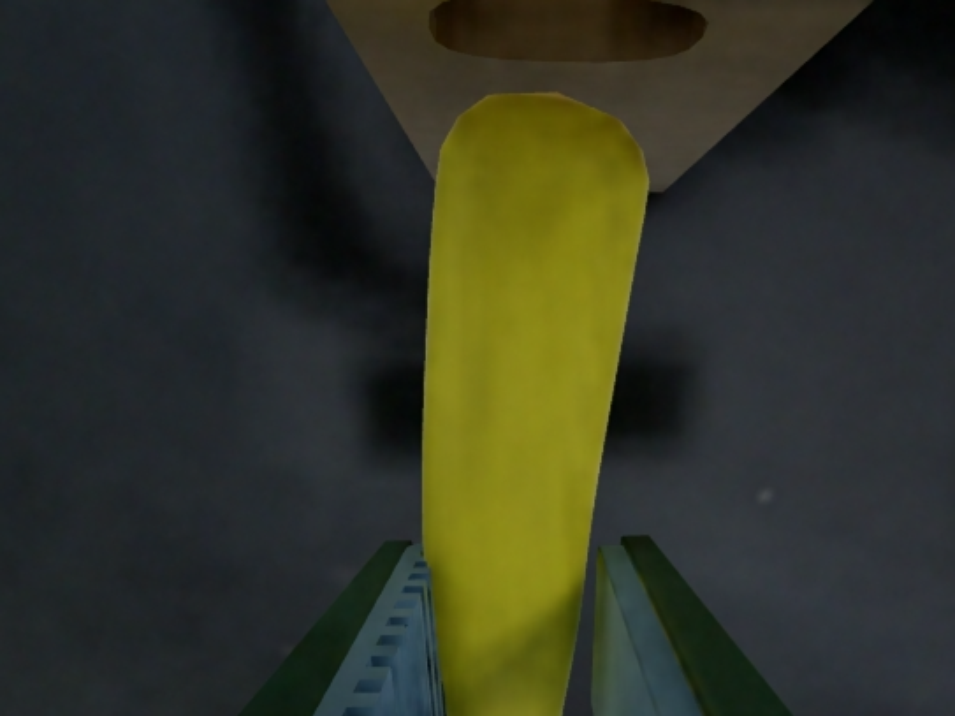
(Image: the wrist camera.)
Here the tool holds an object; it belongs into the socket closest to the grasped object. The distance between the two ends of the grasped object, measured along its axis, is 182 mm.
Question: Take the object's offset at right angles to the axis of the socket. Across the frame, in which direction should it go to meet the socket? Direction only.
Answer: right
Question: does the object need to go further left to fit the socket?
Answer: no
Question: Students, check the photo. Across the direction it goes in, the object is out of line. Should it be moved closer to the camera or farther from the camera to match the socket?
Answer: Farther
